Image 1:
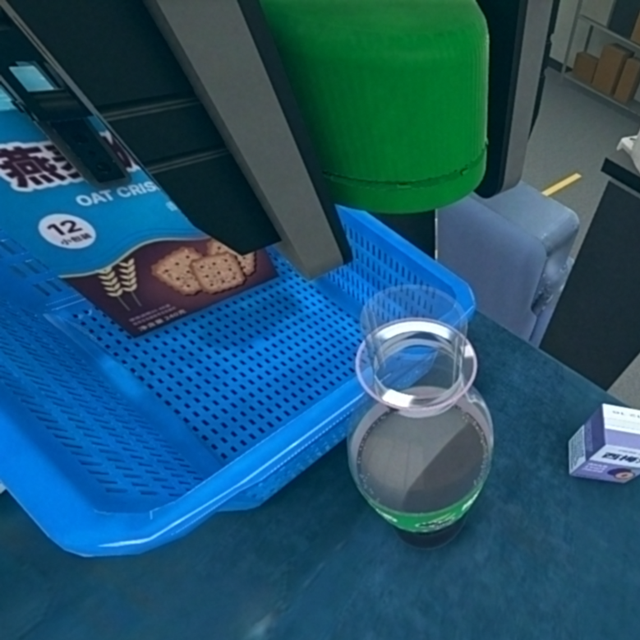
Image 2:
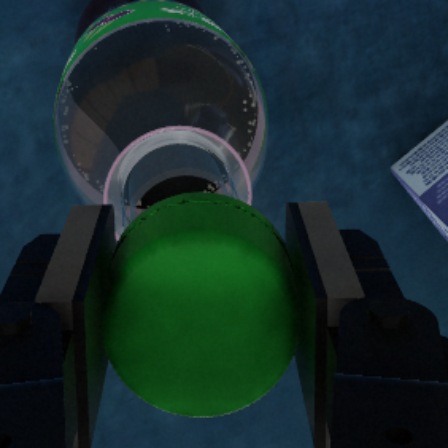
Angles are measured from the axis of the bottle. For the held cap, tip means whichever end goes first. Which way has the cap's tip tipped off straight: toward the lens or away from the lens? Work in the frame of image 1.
Away from the lens, by 3°.

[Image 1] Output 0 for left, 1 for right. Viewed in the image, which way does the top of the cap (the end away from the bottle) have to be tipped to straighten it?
1

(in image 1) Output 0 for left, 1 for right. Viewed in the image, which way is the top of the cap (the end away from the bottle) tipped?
0

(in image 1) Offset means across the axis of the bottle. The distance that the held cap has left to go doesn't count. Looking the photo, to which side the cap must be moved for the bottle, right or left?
Right

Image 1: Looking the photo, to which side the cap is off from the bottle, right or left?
Left

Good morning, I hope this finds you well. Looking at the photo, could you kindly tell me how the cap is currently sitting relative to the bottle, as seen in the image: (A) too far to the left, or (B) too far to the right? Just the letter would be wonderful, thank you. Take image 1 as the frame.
A

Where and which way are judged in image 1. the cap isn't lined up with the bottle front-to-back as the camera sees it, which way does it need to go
forward, toward the camera

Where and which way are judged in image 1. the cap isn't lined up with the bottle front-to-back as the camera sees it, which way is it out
back, away from the camera
